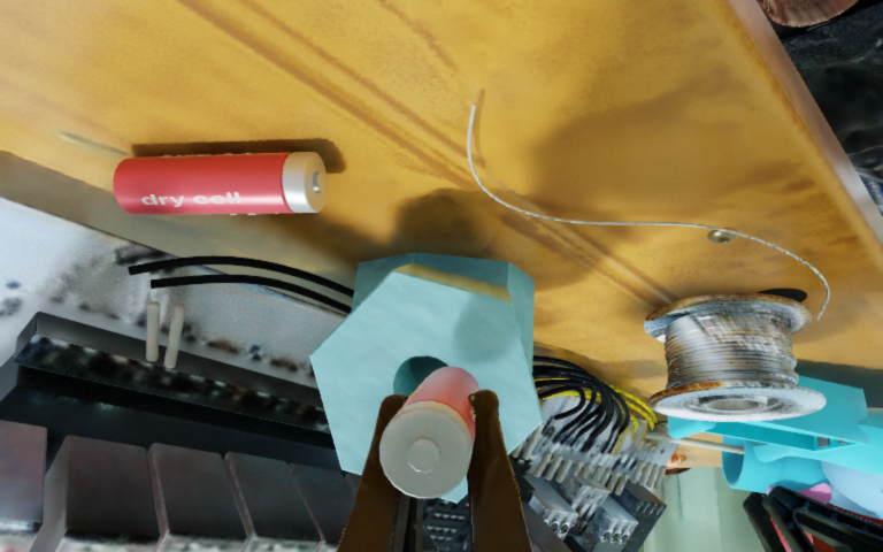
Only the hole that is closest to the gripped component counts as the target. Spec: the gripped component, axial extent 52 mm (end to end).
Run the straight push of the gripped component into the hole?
Not yet. Tilt the gripped component's rear end 5° down in the image, pivoting on its leading end. Move the gripped component 6.8 mm left. Then guide it straight in.

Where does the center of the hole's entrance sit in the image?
(425, 387)

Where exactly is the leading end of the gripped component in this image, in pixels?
(451, 395)

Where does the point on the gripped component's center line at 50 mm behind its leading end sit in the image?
(424, 452)

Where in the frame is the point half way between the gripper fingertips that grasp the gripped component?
(442, 401)

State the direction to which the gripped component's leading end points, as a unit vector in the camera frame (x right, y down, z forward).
[0.10, 0.02, 0.99]

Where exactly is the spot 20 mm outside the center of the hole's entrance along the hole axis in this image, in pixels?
(415, 410)

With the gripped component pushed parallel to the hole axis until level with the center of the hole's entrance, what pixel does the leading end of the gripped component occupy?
(452, 390)
